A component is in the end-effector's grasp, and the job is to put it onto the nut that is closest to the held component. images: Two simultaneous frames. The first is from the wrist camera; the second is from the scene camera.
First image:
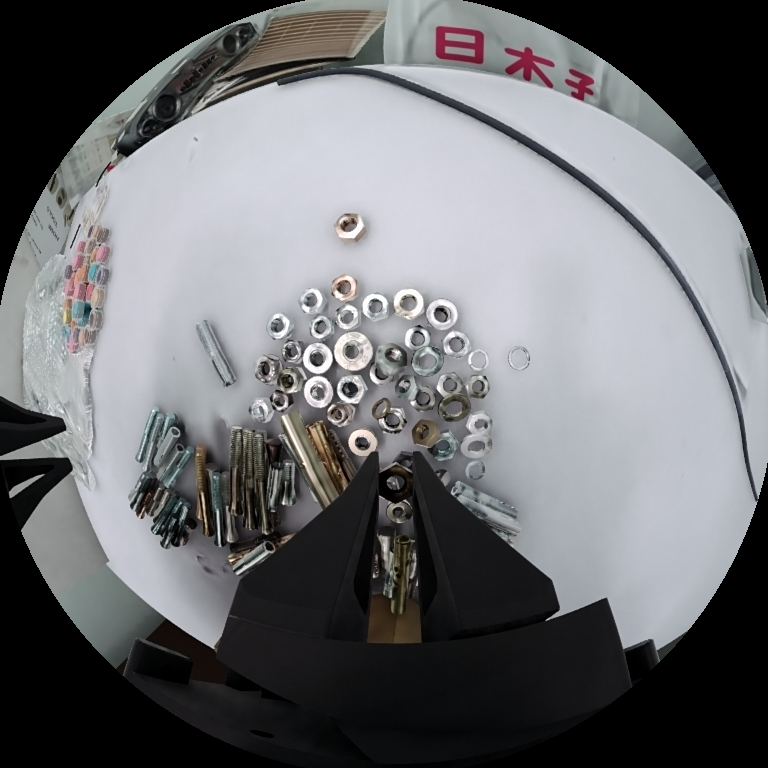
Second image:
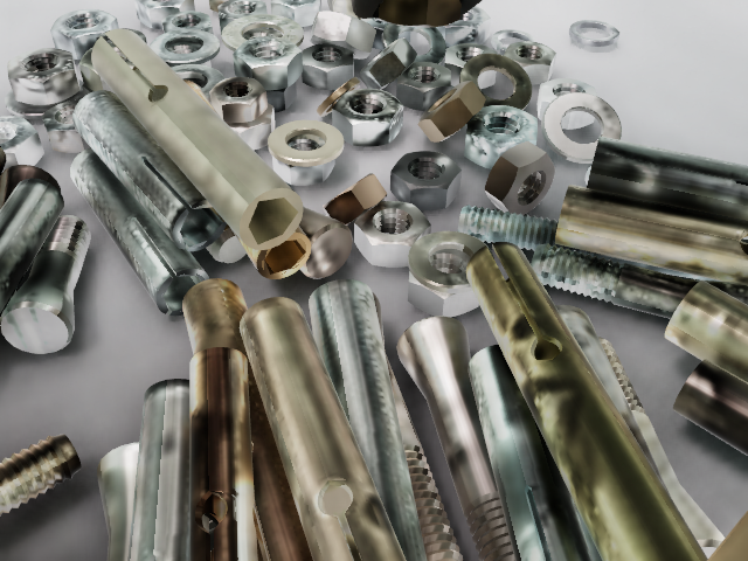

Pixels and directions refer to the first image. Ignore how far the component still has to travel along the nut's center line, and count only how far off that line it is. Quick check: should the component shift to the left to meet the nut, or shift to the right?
It should shift to the right.
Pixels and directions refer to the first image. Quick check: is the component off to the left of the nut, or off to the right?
It's off to the left.
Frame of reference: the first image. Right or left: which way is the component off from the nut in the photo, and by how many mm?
Left, 3.5 mm
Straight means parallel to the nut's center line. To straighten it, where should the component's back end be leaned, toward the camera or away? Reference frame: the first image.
It should be leaned away from the camera.
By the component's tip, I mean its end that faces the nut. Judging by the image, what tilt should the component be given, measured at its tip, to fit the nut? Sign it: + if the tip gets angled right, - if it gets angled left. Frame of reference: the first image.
4°
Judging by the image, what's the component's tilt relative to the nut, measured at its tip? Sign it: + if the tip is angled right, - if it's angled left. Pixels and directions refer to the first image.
-4°
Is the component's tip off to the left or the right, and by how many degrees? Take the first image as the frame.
The left, 4°
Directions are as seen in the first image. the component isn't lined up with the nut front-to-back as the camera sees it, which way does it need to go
back, away from the camera
